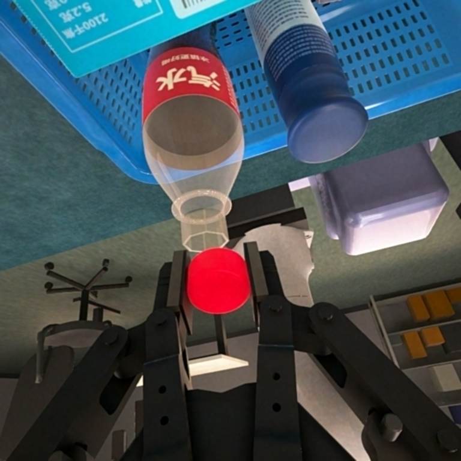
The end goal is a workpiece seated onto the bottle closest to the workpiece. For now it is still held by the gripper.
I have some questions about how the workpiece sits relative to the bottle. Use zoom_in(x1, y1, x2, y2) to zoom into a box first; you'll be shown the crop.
zoom_in(160, 220, 280, 340)
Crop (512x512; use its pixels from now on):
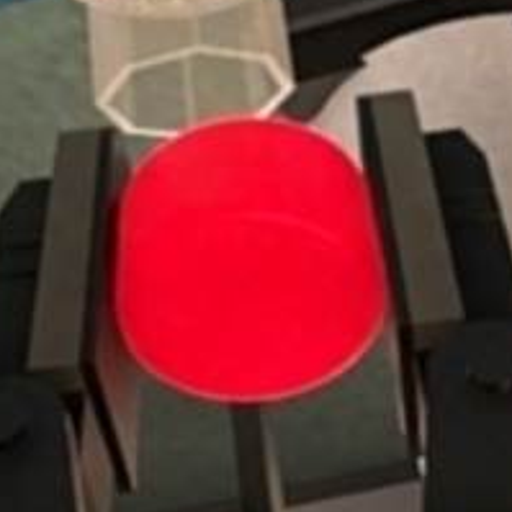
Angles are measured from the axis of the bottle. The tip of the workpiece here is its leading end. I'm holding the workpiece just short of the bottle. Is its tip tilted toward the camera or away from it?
Away from the camera.
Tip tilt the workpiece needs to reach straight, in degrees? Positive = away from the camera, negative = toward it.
-27°
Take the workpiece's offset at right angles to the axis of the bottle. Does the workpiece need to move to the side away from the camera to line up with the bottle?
No
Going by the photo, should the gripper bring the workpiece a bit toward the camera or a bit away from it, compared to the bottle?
A bit toward the camera, 2.6 mm.
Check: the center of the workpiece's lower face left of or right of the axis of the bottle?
right
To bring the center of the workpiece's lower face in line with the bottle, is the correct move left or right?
left
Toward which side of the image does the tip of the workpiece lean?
Right
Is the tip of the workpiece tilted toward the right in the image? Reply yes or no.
yes
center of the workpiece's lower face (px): [246, 211]
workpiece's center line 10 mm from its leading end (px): [250, 270]
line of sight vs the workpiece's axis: 40°
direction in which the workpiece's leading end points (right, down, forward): [-0.08, -0.55, 0.83]
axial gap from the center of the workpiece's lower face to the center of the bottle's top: 14.7 mm
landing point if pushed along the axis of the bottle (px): [231, 100]
